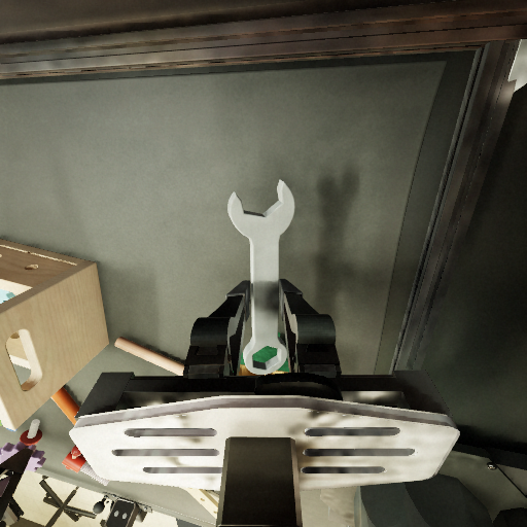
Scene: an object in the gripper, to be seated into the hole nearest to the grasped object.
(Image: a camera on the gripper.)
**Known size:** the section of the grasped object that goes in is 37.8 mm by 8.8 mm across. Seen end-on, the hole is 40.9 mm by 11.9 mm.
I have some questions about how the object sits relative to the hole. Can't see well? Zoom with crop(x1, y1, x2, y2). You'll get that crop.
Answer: crop(170, 230, 380, 440)
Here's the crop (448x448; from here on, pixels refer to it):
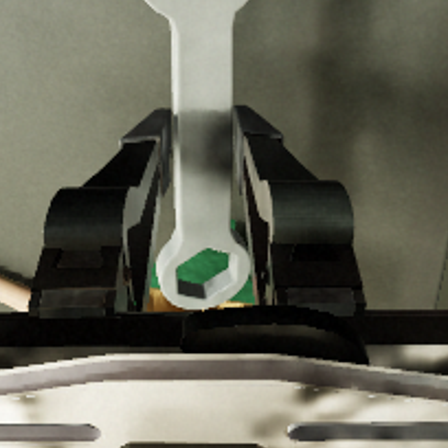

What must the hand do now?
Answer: Turn the object 27.7 degrees clockwise, as seen from its tail end. Shift the object 4.7 mm left. Then push it straight in.

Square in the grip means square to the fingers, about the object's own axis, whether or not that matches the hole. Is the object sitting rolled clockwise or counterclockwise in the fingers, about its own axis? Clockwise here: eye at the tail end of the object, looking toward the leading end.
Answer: Counterclockwise

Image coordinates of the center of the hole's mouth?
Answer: (194, 307)

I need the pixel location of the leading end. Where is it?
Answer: (205, 301)

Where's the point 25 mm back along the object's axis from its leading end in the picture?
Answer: (204, 255)

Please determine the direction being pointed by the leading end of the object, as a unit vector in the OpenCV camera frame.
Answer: [0.01, 0.90, 0.44]

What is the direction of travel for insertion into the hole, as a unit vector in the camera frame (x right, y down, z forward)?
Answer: [0.03, 0.91, 0.42]

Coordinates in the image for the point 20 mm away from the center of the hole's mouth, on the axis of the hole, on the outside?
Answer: (192, 271)

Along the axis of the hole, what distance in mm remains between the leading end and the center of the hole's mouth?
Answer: 4.3 mm

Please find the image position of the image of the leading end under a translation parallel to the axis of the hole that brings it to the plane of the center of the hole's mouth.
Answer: (205, 308)
